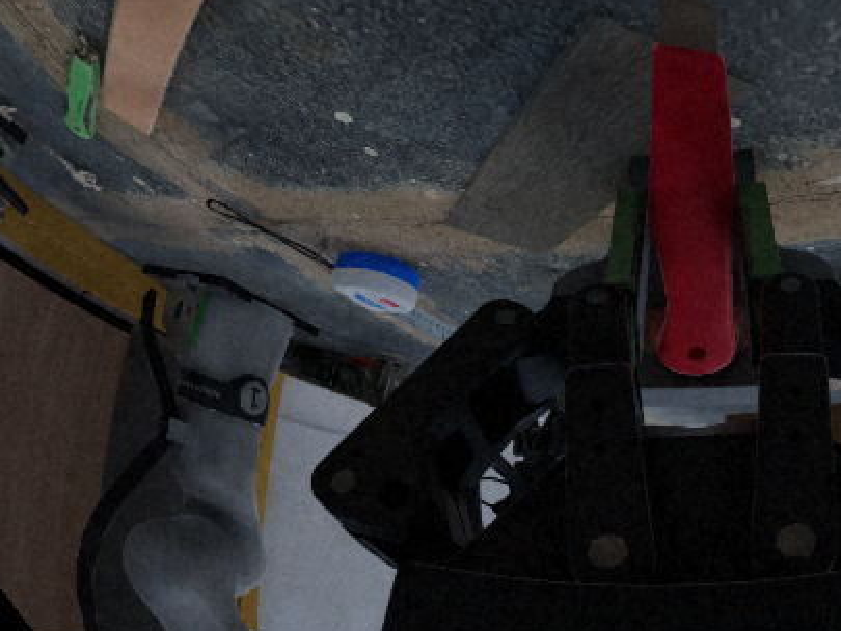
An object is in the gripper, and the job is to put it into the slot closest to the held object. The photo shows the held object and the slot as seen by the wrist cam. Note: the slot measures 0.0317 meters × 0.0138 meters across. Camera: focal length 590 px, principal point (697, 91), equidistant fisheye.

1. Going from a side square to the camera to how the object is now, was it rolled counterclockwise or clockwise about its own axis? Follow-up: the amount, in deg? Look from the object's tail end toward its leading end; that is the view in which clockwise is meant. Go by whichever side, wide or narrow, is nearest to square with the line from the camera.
0 degrees
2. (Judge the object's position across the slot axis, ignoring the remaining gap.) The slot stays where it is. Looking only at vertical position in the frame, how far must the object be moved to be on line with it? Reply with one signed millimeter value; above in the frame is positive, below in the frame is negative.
+14 mm
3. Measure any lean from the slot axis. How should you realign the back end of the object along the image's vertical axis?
Tilt it down
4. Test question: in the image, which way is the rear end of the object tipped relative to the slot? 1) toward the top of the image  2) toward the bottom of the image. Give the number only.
1
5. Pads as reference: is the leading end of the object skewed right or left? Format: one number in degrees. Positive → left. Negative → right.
+1
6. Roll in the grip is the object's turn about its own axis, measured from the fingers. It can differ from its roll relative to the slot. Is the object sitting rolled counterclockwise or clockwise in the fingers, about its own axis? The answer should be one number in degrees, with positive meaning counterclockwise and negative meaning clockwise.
0
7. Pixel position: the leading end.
(697, 367)
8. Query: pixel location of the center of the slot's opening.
(695, 329)
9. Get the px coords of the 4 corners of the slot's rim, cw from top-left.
(651, 312), (738, 310), (740, 346), (651, 348)
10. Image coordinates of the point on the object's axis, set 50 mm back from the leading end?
(692, 270)
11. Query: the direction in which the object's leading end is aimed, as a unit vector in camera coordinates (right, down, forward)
[0.02, 0.88, 0.47]
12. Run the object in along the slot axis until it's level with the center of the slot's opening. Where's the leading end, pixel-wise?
(697, 368)
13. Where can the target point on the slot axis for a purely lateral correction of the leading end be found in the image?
(695, 329)
